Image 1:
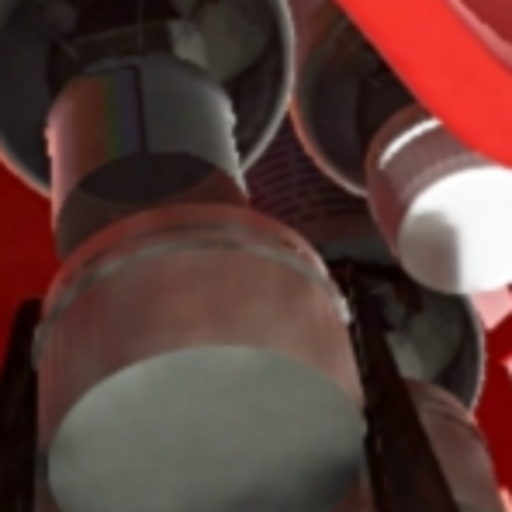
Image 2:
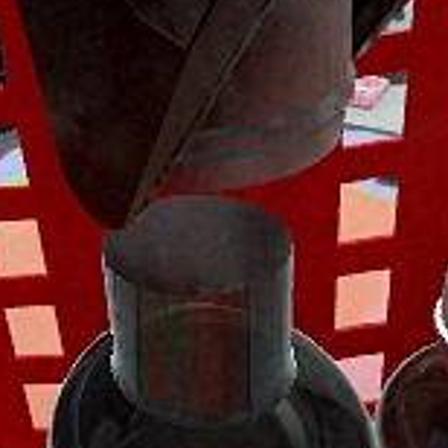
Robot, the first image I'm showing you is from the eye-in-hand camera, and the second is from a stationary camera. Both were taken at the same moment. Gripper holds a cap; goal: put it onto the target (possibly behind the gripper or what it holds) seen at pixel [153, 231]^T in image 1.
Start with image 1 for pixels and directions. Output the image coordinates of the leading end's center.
(188, 313)

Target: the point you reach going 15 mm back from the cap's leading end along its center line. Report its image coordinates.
(205, 448)

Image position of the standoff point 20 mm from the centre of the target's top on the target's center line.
(172, 386)

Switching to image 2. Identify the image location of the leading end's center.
(199, 130)

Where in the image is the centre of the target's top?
(193, 238)

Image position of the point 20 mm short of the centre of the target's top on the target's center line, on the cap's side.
(184, 67)

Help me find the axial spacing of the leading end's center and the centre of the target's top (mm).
12.2 mm

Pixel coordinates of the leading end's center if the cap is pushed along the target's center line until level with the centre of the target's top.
(204, 228)

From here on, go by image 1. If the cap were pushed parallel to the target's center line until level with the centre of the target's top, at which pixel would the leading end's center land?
(175, 224)
